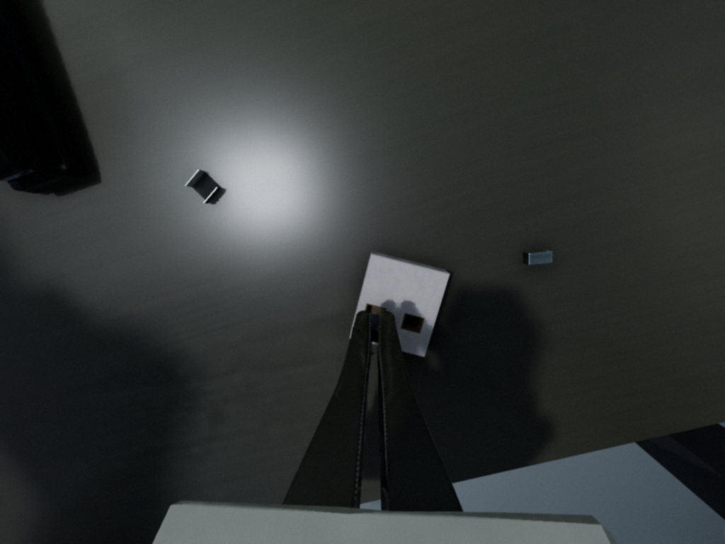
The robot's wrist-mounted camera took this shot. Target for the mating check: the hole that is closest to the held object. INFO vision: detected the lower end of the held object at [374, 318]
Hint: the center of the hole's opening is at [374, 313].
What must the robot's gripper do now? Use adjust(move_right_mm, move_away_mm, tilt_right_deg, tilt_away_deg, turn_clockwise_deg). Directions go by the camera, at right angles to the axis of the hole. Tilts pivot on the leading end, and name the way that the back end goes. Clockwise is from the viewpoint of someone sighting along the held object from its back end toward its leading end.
adjust(-0.1, 3.3, 1, -15, 1)
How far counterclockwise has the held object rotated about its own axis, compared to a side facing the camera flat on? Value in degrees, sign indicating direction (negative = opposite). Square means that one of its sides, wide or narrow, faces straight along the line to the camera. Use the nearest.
-12.2
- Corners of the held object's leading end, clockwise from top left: [367, 311], [384, 315], [381, 325], [365, 322]
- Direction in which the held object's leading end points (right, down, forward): [0.04, -0.42, 0.91]
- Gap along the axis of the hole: 17.9 mm
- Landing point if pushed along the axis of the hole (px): [374, 307]
